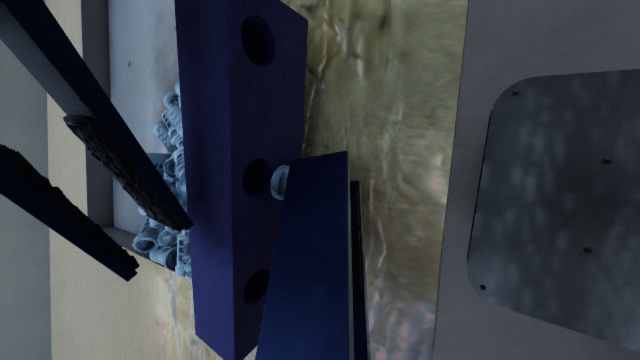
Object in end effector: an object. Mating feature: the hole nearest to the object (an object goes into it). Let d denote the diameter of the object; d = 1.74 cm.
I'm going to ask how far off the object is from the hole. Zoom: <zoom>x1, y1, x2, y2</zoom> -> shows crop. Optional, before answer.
<zoom>240, 120, 340, 220</zoom>
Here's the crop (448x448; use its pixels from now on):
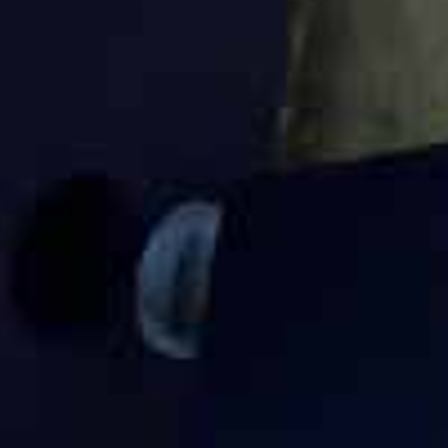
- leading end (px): (184, 278)
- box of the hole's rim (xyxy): [10, 172, 145, 350]
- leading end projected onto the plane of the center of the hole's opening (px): (164, 273)
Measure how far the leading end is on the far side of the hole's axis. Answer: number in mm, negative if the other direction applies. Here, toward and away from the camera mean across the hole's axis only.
12.9
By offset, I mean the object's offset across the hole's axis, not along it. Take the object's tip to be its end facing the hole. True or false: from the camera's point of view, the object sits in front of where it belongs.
False
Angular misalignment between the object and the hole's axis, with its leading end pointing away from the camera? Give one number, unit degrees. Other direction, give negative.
-5
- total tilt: 5°
